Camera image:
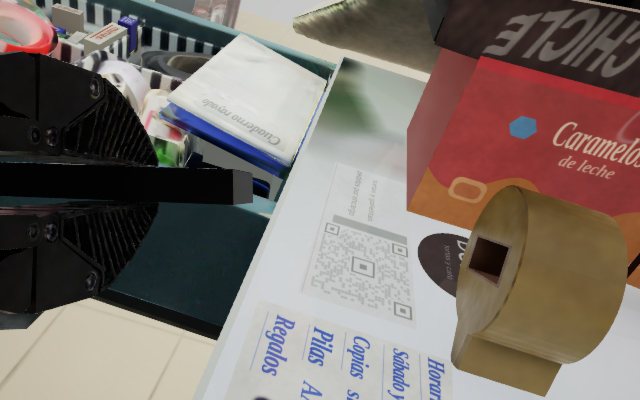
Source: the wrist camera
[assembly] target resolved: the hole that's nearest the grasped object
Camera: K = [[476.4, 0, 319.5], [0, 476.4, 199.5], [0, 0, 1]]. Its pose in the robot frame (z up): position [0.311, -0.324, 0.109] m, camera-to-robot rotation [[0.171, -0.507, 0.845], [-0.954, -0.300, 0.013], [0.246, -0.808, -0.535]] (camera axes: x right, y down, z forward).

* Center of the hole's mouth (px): [486, 258]
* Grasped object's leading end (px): [245, 187]
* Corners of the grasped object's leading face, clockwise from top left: [234, 169], [255, 173], [254, 202], [233, 205]
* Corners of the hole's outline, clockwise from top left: [478, 236], [509, 247], [496, 284], [468, 267]
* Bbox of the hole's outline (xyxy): [468, 236, 509, 284]
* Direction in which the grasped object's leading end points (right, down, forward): [1.00, 0.03, -0.08]
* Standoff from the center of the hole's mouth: 94 mm
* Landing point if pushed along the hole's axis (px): [486, 263]
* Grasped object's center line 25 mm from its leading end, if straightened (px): [181, 167]
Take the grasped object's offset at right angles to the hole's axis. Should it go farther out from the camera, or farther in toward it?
Farther out from the camera, 2 mm.
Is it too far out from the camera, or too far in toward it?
Too far in toward the camera, 2 mm.
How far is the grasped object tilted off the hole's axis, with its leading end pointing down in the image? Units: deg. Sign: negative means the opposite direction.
-15
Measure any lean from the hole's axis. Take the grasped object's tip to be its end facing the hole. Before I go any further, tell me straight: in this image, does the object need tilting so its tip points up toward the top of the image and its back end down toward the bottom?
No
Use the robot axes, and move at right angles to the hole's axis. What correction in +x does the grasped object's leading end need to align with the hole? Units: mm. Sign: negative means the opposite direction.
2
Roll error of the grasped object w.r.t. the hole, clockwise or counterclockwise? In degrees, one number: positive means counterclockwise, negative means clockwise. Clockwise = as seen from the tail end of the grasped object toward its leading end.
0
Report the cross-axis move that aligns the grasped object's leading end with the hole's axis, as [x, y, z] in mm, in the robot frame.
[2.3, 0.0, 0.6]
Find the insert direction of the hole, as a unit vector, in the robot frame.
[0.00, -1.00, 0.00]
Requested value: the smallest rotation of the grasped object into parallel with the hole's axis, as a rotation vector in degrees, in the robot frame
[15, 0, -5]
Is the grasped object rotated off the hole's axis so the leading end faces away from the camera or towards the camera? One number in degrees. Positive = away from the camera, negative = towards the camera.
-4
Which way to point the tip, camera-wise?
Away from the camera.
